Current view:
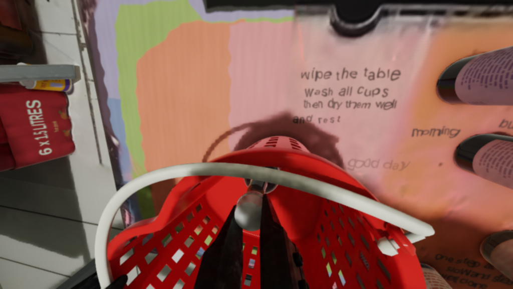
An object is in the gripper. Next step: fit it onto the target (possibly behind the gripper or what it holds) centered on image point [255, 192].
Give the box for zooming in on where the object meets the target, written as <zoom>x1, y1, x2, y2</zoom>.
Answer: <zoom>200, 150, 300, 250</zoom>
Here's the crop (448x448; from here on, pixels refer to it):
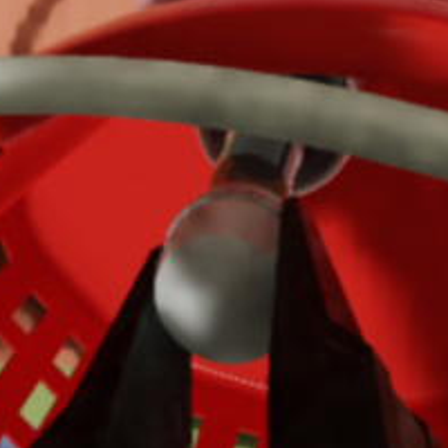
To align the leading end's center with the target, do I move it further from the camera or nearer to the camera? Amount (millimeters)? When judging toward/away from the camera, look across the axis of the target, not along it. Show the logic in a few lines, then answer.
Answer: Leading end at [242, 242], target at [248, 190]
Gap along the axis ≈ 10.9 mm
Pushed straight on, it lands at [254, 204]
Its miss has a component of 10.8 px further from the camera
Scale that way ≈ 4.86 px/mm
Offset = 10.8 / 4.86 = 2.2 mm
So: Nearer, 2.2 mm
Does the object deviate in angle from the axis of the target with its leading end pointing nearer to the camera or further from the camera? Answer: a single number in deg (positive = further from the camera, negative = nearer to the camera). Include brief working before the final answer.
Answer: If it were straight, the object would be seen about 38° from end-on
It's seen about 33° from end-on
Its rear end leans 38 - 33 = 5° nearer to the camera, so its leading end points further from the camera
So: 5
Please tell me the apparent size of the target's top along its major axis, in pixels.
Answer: 82 px
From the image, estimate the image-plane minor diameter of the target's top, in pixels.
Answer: 70 px
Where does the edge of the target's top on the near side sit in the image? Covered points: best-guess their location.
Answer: [260, 155]
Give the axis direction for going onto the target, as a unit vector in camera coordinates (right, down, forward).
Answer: [0.19, -0.25, 0.95]
